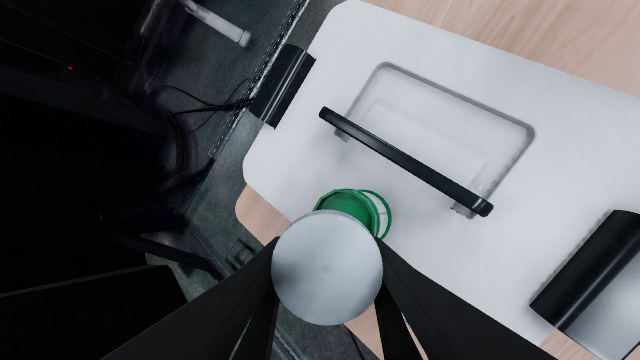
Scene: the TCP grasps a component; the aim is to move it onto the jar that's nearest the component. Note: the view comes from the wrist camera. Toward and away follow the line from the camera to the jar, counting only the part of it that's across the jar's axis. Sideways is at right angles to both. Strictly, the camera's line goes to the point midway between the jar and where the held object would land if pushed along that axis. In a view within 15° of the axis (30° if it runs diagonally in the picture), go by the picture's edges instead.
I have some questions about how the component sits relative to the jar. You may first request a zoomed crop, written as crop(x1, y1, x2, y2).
crop(240, 140, 440, 340)
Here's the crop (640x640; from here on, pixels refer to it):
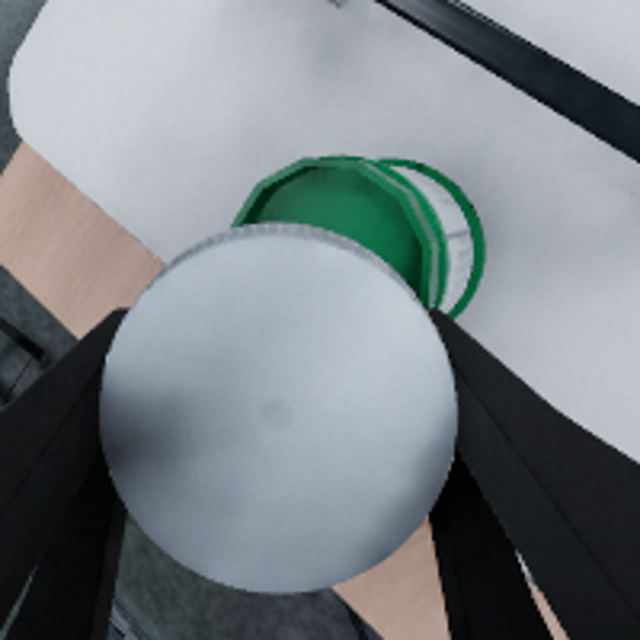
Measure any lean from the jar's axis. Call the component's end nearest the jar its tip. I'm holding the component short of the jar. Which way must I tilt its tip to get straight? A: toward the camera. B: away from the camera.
A
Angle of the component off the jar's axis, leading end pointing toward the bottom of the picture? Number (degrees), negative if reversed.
-13
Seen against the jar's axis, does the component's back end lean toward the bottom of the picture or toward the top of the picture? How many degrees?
13° down
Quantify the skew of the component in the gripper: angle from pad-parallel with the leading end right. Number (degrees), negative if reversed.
1
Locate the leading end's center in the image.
(277, 388)
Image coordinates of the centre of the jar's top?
(323, 265)
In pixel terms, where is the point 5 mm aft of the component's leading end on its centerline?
(277, 402)
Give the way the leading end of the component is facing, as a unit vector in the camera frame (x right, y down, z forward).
[0.04, -0.01, 1.00]
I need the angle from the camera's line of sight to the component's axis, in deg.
19
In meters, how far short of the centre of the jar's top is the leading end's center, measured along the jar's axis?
0.0297 m
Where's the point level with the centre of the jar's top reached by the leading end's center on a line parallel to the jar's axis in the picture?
(345, 347)
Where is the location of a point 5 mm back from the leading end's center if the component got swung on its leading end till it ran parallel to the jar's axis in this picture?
(262, 397)
